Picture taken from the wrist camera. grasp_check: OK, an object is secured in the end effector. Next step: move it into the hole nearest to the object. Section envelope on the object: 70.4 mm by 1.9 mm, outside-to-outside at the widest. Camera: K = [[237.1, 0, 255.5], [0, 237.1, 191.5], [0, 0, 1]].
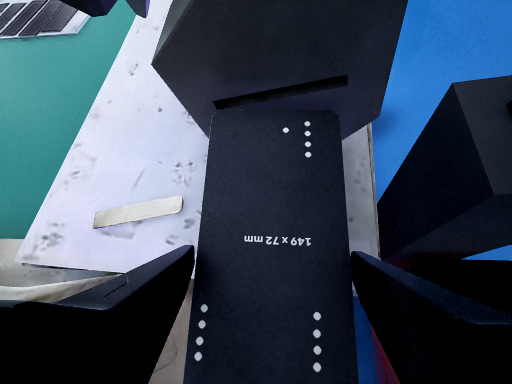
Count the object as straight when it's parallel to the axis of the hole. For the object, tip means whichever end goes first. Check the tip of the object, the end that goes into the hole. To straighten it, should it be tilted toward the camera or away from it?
Away from it
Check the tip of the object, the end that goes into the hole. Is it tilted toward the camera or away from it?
Toward the camera
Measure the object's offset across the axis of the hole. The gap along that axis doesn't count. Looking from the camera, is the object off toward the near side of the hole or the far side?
Far side
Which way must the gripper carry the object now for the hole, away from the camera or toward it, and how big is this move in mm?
Toward the camera, 3 mm.
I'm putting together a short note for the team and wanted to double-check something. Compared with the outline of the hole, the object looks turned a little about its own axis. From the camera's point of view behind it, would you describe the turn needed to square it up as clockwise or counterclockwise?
Counterclockwise
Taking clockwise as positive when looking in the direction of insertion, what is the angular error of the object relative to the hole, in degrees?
14°
